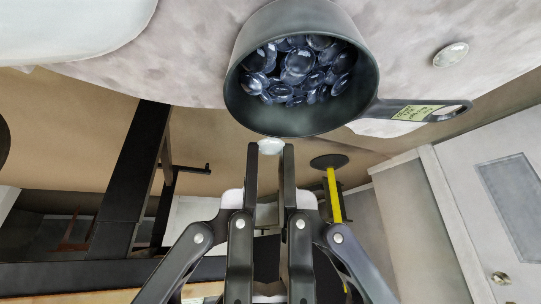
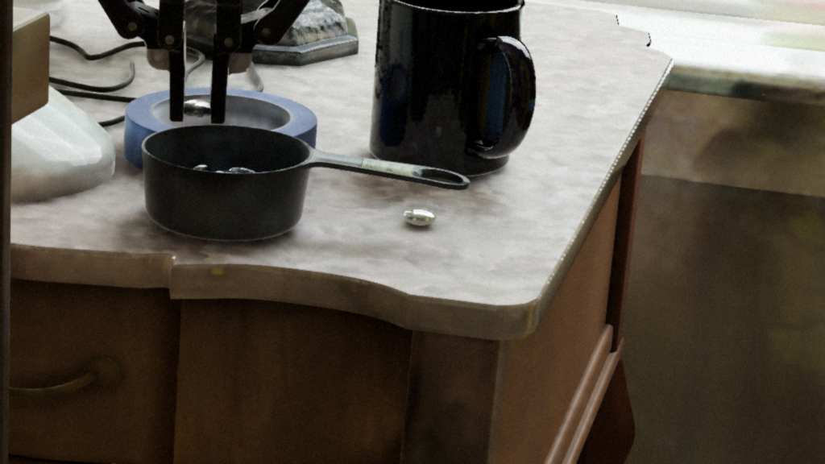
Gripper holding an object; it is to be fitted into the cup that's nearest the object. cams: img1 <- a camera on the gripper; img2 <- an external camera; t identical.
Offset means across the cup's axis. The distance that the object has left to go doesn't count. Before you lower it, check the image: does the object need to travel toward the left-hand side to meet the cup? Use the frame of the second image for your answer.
No
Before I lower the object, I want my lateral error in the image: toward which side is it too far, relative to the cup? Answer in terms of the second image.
The left.
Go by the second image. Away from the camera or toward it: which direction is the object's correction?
Away from the camera.
